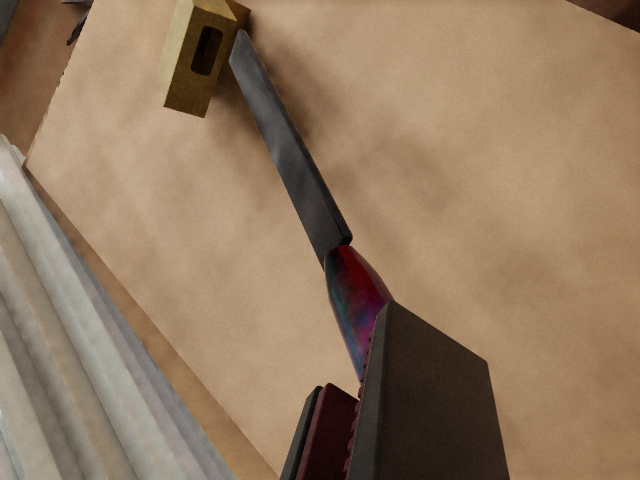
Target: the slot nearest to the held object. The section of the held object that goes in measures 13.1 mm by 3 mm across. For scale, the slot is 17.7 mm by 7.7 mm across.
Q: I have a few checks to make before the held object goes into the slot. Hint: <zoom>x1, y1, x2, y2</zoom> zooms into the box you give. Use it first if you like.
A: <zoom>140, 0, 310, 170</zoom>
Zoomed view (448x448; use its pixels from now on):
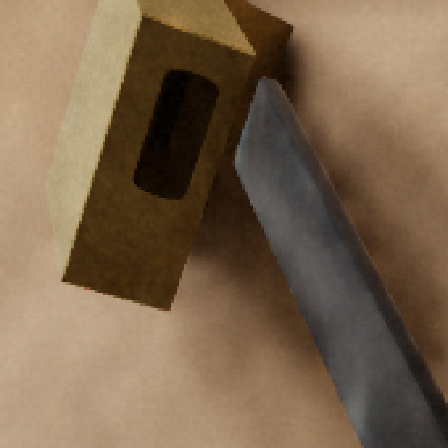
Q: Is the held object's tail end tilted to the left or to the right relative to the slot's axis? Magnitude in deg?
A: 0°
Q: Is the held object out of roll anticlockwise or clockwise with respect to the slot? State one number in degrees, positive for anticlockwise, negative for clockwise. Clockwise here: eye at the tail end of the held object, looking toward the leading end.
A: 4
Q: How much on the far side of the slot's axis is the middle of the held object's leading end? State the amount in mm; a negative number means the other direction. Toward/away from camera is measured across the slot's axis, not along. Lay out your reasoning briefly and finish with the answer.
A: Leading end at [254, 121], slot at [175, 135]
Gap along the axis ≈ 16.1 mm
Pushed straight in, it lands at [236, 88]
Its miss has a component of 18.4 px nearer to the camera
Scale that way ≈ 7.4 px/mm
Offset = 18.4 / 7.4 = 2.5 mm
So: -2.5
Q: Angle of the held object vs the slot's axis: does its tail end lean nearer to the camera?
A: No
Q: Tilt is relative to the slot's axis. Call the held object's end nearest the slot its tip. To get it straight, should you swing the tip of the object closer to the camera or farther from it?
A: farther
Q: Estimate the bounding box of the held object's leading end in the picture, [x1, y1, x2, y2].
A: [229, 72, 280, 168]
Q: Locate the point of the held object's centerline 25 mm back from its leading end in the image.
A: [304, 223]
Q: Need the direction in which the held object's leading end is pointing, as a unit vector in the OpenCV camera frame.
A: [-0.33, -0.69, 0.65]
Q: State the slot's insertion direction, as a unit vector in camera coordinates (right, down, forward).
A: [-0.26, -0.53, 0.81]
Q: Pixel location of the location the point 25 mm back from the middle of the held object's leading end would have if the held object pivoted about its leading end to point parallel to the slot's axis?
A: [287, 182]
